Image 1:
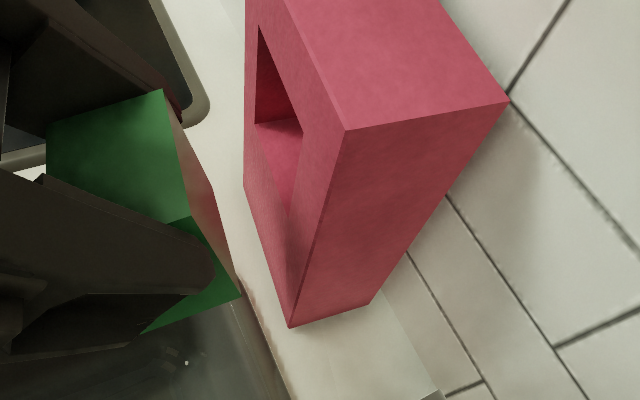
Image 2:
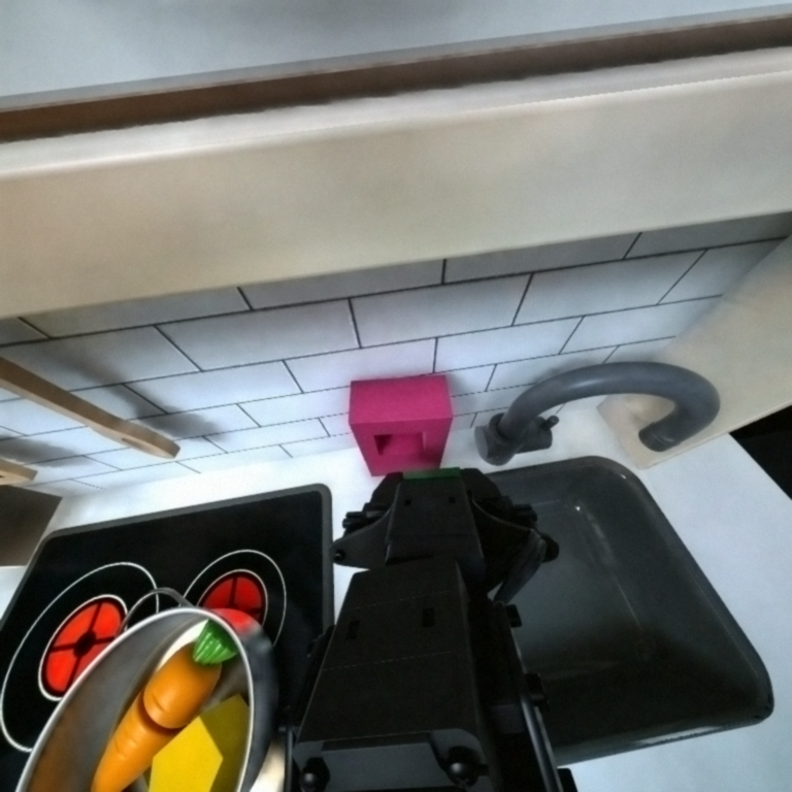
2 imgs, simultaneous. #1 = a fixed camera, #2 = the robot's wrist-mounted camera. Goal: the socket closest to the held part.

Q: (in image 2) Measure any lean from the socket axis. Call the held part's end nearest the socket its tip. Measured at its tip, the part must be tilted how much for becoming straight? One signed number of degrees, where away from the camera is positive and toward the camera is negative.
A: +13°
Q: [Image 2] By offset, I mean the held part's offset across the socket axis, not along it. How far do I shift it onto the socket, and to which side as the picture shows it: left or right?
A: 20.7 mm to the left
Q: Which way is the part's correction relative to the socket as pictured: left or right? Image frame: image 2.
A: Left
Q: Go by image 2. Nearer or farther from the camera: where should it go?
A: farther
